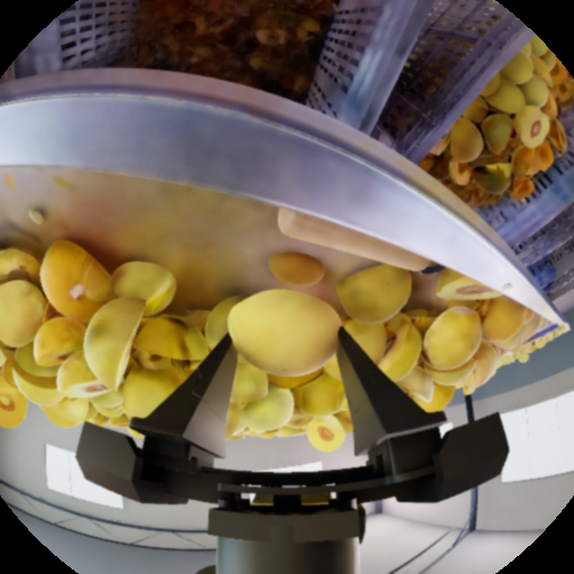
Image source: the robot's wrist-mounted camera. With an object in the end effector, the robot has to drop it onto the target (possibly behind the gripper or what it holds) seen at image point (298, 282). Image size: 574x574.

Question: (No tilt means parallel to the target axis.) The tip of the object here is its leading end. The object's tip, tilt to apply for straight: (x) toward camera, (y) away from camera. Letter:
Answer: x
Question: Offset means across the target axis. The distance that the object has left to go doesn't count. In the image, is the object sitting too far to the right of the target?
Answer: No
